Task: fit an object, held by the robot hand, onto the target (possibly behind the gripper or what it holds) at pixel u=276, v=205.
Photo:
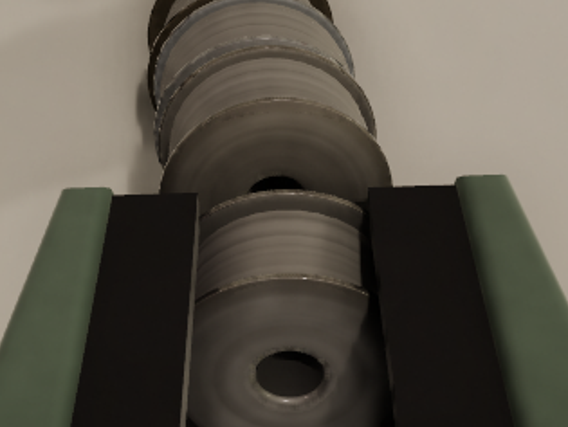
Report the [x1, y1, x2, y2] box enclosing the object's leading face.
[165, 184, 408, 360]
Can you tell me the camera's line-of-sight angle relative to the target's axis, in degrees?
36°
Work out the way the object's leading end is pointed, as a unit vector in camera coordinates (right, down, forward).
[0.03, -0.54, 0.84]
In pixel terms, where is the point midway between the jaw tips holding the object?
[286, 301]
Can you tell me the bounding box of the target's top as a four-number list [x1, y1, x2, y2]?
[159, 103, 394, 299]
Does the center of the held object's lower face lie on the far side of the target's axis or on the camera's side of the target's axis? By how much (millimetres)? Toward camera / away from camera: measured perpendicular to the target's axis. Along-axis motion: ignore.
far side, 3.9 mm
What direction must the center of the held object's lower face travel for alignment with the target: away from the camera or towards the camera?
towards
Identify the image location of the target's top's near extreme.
[261, 104]
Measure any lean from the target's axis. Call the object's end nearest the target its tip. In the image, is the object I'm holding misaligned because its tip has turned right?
Yes
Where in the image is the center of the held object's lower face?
[286, 276]
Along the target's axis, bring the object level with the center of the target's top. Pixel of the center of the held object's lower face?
[280, 238]
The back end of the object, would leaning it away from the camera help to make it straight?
No
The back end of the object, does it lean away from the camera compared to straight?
Yes
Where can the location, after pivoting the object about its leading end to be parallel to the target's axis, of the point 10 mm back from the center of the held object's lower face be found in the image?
[297, 352]
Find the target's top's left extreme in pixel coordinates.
[159, 221]
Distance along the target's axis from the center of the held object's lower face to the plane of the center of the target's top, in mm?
5.7 mm
